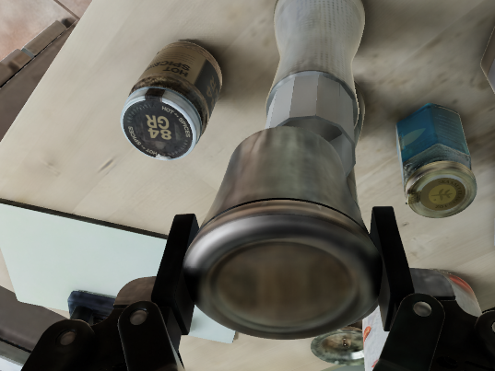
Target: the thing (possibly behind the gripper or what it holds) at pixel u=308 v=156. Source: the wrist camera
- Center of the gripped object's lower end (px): (285, 174)
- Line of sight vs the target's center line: 36.8°
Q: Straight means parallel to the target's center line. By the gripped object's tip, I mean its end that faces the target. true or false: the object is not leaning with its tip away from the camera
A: false
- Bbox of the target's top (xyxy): [260, 115, 355, 192]
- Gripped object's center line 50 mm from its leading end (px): (283, 264)
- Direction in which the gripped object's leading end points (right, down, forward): [0.02, -0.66, 0.75]
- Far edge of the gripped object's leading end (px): (281, 216)
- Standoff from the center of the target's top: 14.1 mm
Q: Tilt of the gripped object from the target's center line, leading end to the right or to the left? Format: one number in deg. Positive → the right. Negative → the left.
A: -4.0
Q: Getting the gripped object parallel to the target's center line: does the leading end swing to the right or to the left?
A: Right
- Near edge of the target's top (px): (313, 115)
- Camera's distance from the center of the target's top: 19.8 cm
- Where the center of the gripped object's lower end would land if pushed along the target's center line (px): (288, 154)
